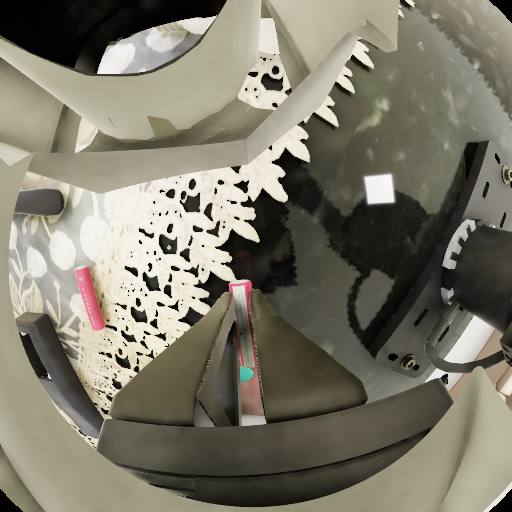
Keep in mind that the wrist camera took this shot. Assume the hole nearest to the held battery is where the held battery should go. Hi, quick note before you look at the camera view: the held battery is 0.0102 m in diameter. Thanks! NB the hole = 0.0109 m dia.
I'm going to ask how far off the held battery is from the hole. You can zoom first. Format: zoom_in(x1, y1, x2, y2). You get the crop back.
zoom_in(200, 290, 320, 410)
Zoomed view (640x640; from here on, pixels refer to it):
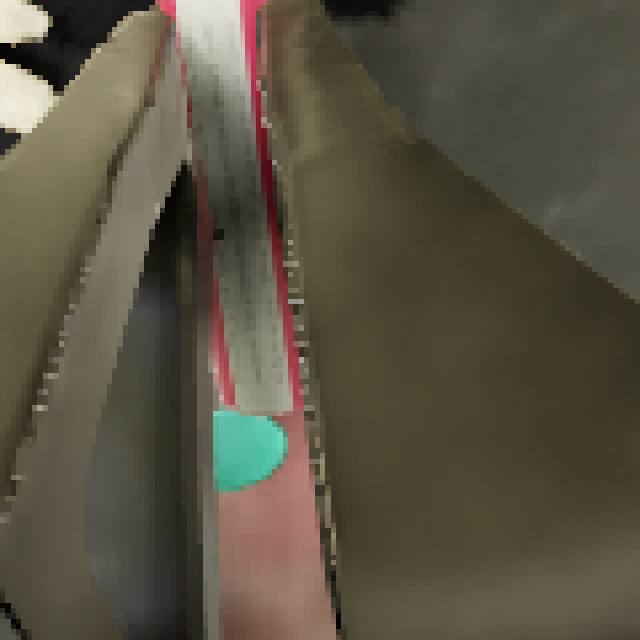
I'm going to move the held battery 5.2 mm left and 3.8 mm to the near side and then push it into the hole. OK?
Not yet. Swing the held battery's back end 10° to the near side, pivoting on its leading end. Then make that move, and push it straight in.
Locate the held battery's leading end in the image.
(274, 401)
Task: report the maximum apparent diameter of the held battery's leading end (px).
105
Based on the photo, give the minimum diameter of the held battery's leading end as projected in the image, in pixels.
52
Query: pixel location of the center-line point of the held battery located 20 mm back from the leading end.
(247, 215)
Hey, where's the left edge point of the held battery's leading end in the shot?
(222, 409)
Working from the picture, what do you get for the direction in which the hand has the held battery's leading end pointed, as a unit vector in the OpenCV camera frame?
[0.12, 0.99, 0.08]
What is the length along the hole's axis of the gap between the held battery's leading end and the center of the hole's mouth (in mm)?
1.8
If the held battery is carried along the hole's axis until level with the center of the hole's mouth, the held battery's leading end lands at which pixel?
(276, 415)
